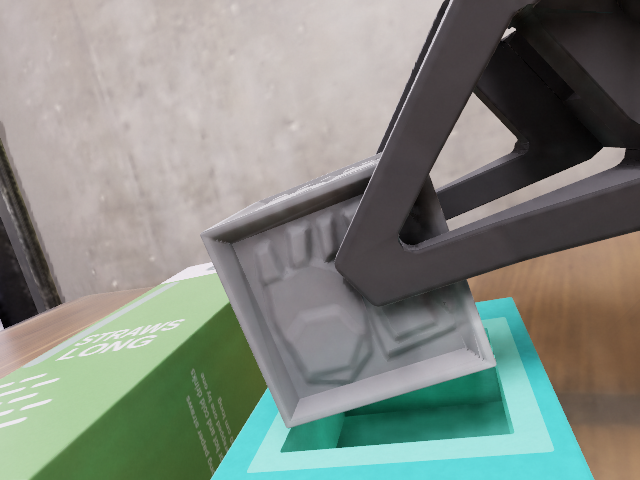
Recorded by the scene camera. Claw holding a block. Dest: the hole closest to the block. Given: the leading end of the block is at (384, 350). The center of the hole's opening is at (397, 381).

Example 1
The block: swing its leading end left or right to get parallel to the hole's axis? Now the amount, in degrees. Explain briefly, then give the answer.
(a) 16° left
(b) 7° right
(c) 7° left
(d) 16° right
Leading end at (384, 350)
50 mm back along its center line: (322, 193)
If it were straight, that would be at (343, 186)
The difference has a component of 22.3 px left
At about 3.61 px/mm, that's 22.3 / 3.61 = 6.2 mm
Its upper end leans asin(6.2 / 50) = 7° that way, so its leading end points right
Answer: c
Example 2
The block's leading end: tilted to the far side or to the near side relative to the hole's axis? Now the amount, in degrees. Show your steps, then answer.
If it were straight, the block would be seen about 65° from end-on
It's seen about 66° from end-on
Its upper end leans 66 - 65 = 1° to the far side, so its leading end points to the near side
Answer: near side, 1°
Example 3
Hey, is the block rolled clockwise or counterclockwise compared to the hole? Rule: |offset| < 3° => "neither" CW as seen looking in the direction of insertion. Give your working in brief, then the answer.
Across its leading end, its midline runs from (301, 377) to (473, 322)
Matched to the hole, that would run from (303, 371) to (475, 327)
So it's rolled about 7° counterclockwise
Answer: counterclockwise
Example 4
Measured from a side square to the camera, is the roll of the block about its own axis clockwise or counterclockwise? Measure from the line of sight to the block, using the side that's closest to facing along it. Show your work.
Across its leading end, its midline runs from (301, 377) to (473, 322)
Square to the camera, that would run from (300, 383) to (470, 318)
So it's rolled about 8° clockwise
Answer: clockwise
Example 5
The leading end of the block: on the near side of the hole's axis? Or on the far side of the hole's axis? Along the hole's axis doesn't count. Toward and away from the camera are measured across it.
far side
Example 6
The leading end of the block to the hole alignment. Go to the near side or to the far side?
near side
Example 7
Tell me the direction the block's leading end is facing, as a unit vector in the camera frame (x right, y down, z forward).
[0.37, 0.92, 0.16]
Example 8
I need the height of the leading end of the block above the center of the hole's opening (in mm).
6.2 mm
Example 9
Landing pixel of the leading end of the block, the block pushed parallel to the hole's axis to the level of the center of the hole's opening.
(389, 369)
